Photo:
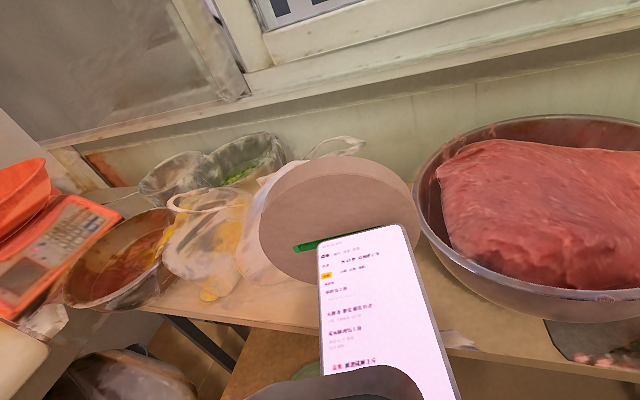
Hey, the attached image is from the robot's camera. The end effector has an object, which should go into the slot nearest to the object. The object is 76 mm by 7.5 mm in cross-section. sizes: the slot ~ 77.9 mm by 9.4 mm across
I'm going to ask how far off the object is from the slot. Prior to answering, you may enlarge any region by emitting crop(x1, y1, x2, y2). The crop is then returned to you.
crop(250, 140, 510, 400)
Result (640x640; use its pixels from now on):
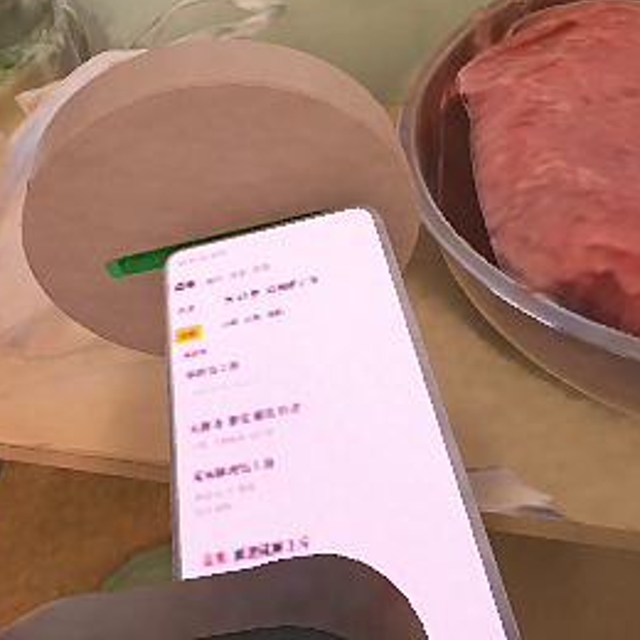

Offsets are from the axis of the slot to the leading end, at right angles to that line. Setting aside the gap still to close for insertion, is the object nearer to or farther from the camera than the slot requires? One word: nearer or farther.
nearer

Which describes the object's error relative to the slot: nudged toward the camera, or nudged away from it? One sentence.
It's nudged toward the camera.

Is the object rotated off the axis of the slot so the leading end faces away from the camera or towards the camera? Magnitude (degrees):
Towards, 2°

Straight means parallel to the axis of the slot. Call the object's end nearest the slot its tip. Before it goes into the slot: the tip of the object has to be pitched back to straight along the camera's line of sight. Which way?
Away from the lens
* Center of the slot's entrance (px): (219, 244)
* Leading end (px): (267, 231)
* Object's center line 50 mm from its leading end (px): (289, 354)
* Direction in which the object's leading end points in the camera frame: [-0.04, -0.65, 0.76]
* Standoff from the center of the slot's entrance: 6.3 mm
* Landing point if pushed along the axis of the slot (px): (265, 218)
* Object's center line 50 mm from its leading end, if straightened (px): (284, 351)
